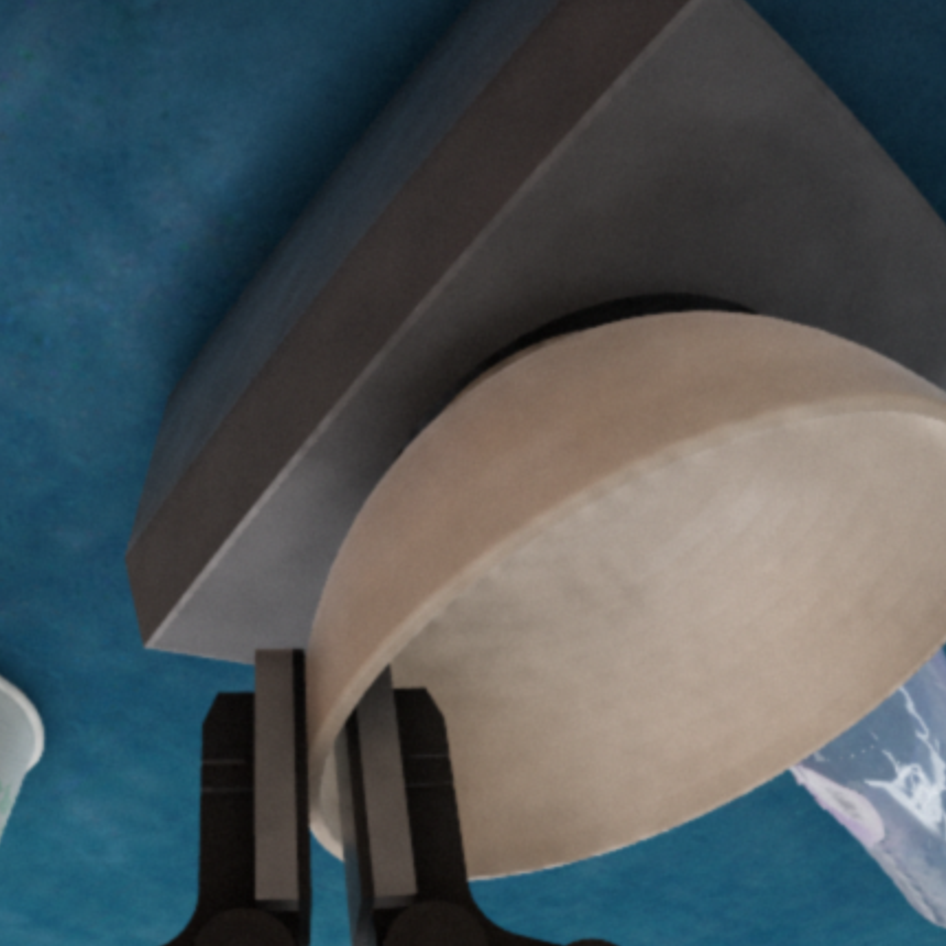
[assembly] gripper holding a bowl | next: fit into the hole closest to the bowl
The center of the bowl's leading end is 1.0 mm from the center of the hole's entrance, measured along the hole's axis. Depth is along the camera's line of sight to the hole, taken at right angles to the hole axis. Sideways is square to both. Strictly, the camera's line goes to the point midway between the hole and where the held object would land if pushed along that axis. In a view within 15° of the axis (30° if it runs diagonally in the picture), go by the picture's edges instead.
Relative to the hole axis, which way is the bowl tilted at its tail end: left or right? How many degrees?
Right, 1°
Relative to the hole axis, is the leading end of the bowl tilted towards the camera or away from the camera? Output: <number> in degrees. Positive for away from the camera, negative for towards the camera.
0
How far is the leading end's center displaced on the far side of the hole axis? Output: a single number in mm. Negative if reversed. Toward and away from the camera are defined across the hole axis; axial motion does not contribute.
-13.7
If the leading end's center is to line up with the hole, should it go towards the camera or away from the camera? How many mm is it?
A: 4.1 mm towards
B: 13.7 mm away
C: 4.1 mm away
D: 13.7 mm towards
B
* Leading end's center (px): (563, 447)
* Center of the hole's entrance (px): (603, 471)
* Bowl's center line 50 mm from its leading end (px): (692, 678)
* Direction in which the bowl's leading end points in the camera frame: [-0.30, -0.81, 0.50]
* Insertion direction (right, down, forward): [-0.29, -0.82, 0.50]
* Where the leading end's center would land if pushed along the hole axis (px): (560, 443)
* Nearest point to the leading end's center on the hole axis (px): (605, 475)
